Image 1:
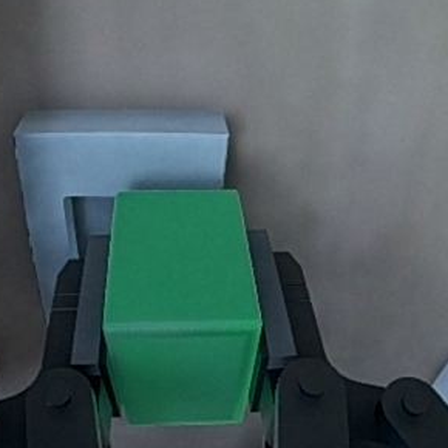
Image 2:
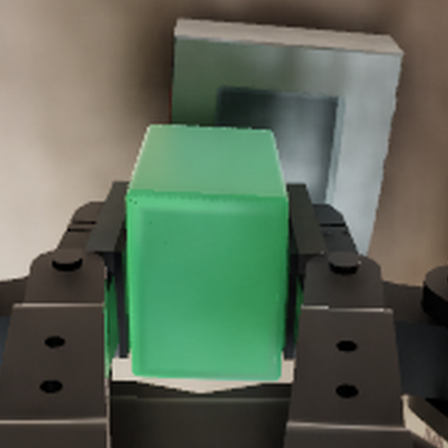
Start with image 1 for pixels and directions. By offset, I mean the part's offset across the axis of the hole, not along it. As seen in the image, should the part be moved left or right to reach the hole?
Left
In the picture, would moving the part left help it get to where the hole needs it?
Yes
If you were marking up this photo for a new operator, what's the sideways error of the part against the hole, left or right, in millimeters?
Right, 14.1 mm
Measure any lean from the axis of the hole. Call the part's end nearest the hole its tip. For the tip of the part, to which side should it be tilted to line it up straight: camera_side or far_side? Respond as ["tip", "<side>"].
["tip", "far_side"]
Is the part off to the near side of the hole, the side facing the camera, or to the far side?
near
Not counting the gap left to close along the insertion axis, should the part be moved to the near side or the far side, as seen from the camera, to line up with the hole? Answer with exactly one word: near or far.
far
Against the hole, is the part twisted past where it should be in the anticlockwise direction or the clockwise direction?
anticlockwise
